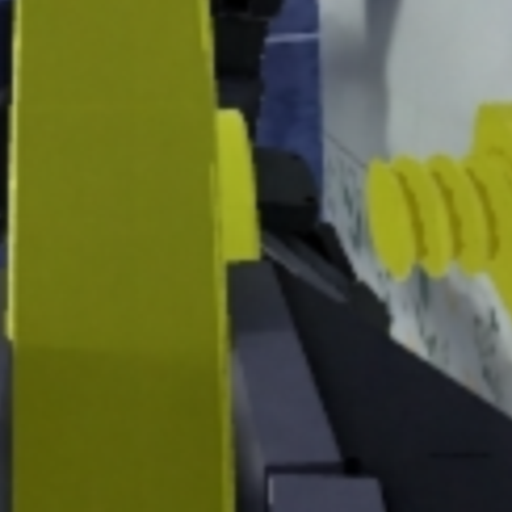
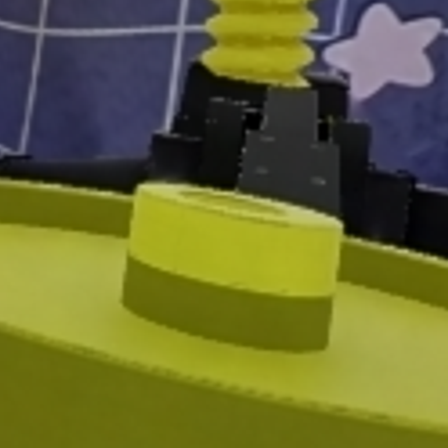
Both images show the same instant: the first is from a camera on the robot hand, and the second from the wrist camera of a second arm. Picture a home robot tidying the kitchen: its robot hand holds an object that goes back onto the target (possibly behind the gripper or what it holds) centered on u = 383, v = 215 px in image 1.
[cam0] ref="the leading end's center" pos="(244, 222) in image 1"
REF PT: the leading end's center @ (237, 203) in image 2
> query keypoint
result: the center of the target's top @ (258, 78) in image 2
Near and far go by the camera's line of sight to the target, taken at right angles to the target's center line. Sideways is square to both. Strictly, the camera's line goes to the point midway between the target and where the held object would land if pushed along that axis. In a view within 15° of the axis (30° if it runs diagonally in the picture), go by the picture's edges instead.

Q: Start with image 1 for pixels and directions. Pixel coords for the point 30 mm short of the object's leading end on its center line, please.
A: (84, 226)
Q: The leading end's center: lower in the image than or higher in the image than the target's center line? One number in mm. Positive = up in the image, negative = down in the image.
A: -0.3
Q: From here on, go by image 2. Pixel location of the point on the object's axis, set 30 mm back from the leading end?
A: (218, 350)
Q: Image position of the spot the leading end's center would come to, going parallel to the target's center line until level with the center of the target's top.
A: (252, 78)
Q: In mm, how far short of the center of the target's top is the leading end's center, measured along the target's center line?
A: 25.9 mm
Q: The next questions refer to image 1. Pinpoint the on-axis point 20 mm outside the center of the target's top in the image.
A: (277, 219)
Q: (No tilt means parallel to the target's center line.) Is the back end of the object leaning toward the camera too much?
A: No
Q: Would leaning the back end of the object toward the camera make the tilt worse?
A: No
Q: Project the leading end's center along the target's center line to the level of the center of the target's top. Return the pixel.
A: (379, 217)
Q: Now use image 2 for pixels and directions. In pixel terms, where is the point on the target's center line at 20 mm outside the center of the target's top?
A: (247, 174)
